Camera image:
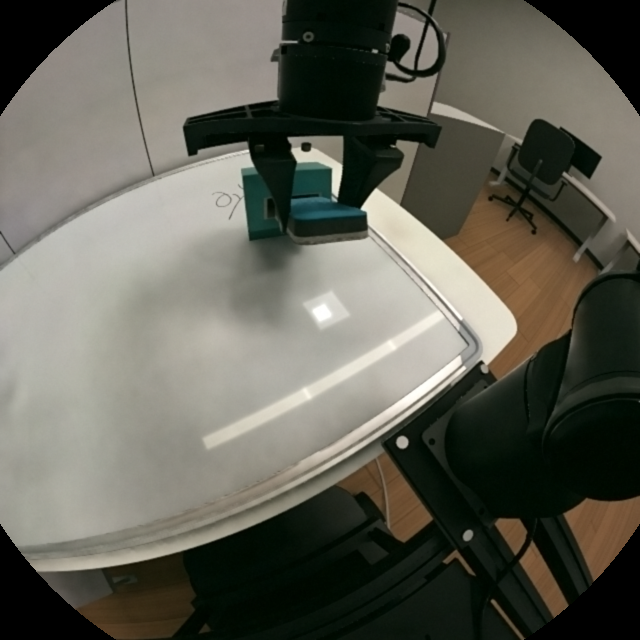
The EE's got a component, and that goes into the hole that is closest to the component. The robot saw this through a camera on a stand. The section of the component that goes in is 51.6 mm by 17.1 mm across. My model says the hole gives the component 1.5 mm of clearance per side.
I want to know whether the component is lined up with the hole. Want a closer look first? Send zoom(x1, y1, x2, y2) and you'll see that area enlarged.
zoom(230, 190, 380, 340)
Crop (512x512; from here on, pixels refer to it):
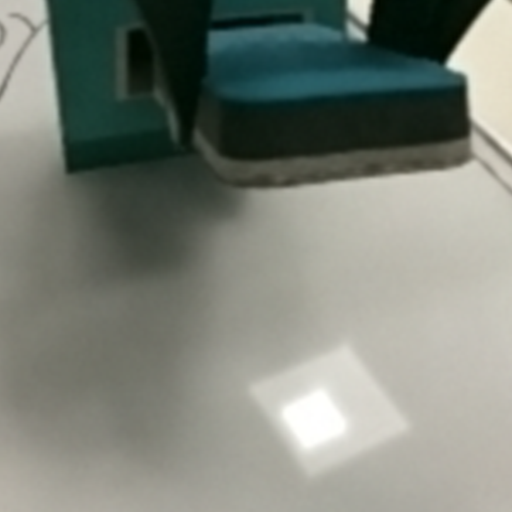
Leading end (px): [233, 57]
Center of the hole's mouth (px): [217, 52]
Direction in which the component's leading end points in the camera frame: [-0.29, -0.51, 0.81]
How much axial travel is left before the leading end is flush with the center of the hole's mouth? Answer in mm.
Unclear from this far: about 0 to 11 mm. A closer look would settle it.
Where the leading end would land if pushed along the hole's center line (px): [233, 56]
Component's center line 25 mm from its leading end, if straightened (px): [255, 83]
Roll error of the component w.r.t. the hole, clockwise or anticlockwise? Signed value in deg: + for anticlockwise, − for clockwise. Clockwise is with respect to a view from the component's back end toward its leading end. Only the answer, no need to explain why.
0.1
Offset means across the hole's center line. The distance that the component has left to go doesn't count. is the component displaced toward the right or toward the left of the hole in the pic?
toward the right
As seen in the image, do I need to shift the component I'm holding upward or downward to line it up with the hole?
upward
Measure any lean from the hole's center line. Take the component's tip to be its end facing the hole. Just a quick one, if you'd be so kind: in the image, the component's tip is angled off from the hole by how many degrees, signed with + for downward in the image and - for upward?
+9.2°
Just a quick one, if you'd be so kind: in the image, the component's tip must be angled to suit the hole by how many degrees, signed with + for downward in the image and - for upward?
-9.2°
